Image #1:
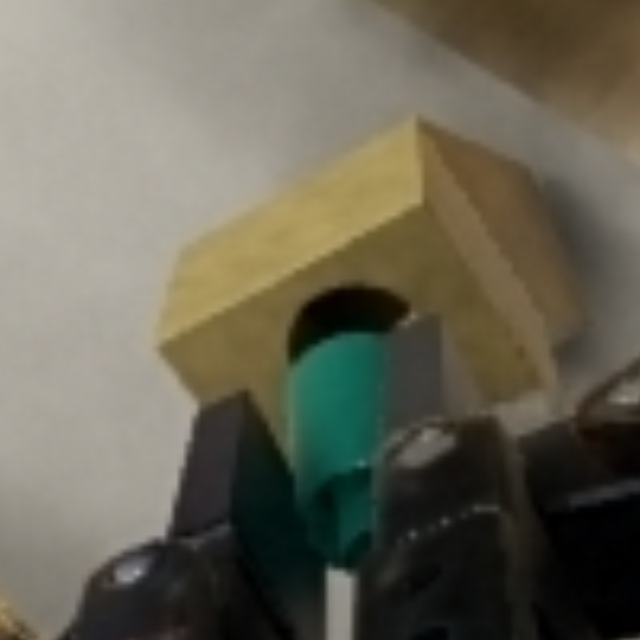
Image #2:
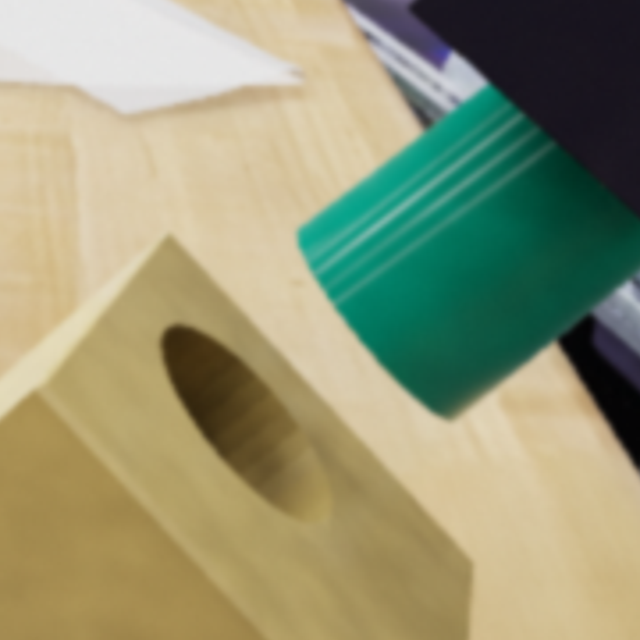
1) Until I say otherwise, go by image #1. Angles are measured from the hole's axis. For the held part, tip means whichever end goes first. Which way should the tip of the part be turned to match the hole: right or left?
Right
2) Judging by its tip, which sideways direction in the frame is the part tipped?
Left
